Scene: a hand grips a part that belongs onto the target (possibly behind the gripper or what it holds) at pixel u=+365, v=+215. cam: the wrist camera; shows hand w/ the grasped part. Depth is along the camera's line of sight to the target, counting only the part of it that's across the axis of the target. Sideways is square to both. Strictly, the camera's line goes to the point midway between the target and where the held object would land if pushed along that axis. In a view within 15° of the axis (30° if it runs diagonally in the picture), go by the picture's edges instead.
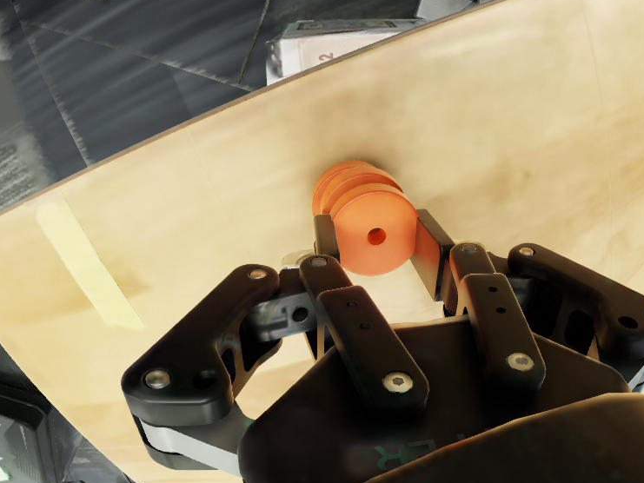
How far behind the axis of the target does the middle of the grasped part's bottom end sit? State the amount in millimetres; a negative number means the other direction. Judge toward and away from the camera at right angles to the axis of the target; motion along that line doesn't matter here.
2.2

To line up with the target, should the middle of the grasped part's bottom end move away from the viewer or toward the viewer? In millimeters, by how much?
Toward, 2.2 mm

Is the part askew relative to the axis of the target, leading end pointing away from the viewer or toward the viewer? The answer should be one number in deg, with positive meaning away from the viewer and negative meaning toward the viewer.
3

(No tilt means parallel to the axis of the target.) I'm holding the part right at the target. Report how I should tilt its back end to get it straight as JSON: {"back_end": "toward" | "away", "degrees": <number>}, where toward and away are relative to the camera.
{"back_end": "away", "degrees": 3}

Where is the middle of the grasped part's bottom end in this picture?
(371, 225)

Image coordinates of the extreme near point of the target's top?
(350, 177)

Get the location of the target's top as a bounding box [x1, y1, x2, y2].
[322, 173, 408, 253]

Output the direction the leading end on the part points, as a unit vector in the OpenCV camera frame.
[0.03, -0.26, 0.96]

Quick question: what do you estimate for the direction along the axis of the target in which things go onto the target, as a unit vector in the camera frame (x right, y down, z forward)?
[0.02, -0.31, 0.95]

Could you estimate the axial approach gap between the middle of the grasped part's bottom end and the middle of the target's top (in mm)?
6.1 mm

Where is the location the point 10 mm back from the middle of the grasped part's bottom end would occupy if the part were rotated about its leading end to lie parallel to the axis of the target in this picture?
(375, 236)

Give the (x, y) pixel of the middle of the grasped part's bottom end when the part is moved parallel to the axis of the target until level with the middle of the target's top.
(368, 218)
